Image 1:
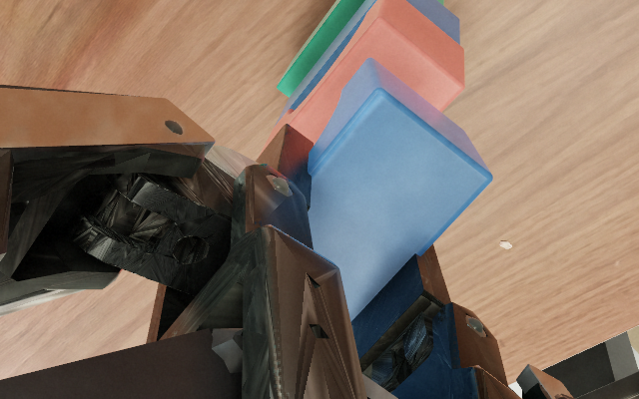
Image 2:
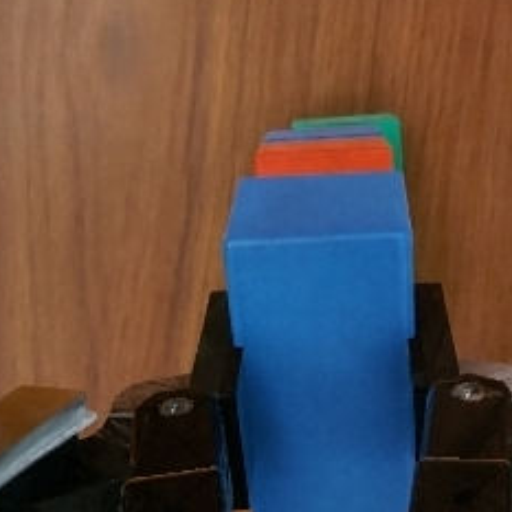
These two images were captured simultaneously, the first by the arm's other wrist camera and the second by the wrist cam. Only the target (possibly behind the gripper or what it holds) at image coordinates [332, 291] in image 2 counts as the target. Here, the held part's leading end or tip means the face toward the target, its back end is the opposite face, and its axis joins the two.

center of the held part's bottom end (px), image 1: (335, 191)
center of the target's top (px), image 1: (350, 133)
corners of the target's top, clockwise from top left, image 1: (378, 14), (468, 87), (327, 230), (247, 173)
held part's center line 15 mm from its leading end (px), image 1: (336, 218)
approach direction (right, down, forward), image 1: [0.17, -0.53, 0.83]
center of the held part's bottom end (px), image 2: (330, 324)
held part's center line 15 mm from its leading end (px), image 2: (330, 364)
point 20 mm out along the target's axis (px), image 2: (333, 313)
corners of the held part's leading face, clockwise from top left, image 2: (237, 175), (402, 168), (411, 454), (266, 463)
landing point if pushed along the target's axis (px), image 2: (329, 290)
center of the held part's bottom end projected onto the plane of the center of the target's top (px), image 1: (352, 135)
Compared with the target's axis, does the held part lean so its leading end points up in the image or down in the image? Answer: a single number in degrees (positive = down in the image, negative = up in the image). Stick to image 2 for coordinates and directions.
-13
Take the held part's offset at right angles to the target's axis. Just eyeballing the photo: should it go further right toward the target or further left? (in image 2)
It should go further right.
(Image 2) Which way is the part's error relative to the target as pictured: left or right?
Left
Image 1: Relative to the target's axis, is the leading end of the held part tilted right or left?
left
